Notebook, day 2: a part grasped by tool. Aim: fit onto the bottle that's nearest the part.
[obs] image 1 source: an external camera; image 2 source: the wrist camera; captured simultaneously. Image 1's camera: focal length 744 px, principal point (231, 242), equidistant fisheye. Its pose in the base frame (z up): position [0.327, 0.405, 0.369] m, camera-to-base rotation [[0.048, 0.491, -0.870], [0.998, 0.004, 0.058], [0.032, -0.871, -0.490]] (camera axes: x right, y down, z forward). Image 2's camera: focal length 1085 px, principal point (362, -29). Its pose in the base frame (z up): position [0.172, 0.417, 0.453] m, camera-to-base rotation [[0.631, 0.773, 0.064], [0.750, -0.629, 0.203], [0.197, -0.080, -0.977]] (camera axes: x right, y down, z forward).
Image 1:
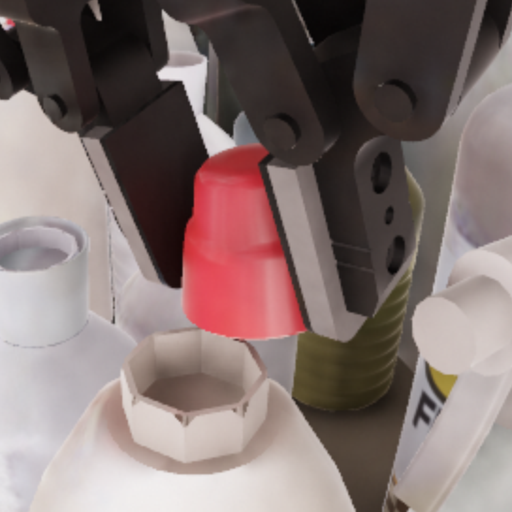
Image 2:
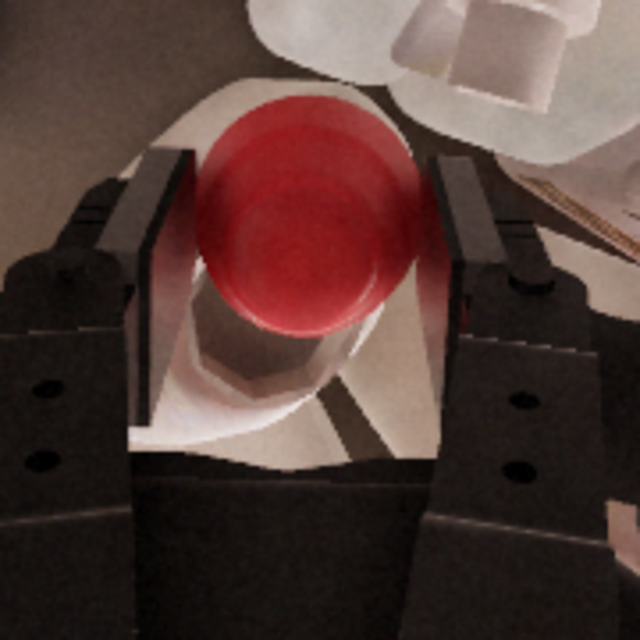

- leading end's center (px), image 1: (269, 292)
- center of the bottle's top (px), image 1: (194, 367)
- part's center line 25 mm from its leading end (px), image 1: (253, 174)
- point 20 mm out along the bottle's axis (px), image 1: (195, 278)
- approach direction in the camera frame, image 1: [-0.03, 0.87, 0.49]
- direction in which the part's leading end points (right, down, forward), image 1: [0.14, 0.89, 0.43]
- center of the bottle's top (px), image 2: (271, 316)
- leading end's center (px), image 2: (308, 210)
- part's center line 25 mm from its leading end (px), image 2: (303, 248)
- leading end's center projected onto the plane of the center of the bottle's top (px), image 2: (299, 201)
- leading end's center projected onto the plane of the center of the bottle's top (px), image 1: (266, 333)
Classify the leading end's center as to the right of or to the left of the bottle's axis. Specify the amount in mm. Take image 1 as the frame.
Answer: right, 14.0 mm
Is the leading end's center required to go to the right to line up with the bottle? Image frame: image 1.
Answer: no
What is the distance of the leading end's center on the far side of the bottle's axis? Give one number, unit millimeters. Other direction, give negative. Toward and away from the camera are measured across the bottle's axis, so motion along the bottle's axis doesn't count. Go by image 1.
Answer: 11.8
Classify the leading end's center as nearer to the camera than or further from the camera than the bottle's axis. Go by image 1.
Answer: further
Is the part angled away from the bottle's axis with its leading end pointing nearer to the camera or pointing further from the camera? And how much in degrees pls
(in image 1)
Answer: nearer, 3 degrees
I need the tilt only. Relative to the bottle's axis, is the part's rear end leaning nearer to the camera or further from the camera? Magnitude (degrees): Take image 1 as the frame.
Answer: further, 3 degrees
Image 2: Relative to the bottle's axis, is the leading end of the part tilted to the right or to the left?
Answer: right
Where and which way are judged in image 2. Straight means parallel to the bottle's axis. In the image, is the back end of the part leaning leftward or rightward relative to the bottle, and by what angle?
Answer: Leftward, 10°
